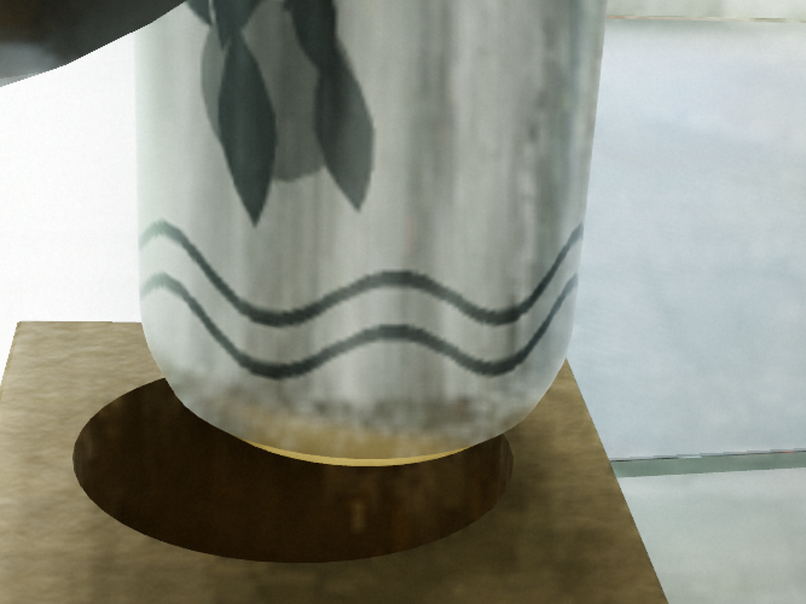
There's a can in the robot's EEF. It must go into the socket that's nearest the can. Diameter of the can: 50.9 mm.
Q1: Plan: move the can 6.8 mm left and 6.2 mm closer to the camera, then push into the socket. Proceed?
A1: Yes. It's already straight, so go ahead.

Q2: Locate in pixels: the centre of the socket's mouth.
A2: (297, 450)

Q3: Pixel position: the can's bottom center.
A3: (356, 393)

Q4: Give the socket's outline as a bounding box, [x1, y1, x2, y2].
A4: [74, 360, 513, 563]

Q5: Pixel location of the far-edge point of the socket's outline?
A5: (303, 360)

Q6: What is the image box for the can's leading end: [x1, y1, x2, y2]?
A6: [185, 324, 523, 474]

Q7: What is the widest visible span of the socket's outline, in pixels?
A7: 439

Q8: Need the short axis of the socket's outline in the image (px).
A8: 203

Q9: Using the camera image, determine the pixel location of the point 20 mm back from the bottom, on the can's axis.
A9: (363, 239)

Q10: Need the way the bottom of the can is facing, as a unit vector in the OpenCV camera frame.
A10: [-0.09, 0.88, 0.46]

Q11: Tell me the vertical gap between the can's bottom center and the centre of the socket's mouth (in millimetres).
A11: 4.8

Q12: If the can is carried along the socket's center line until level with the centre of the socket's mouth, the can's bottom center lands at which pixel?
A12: (355, 428)
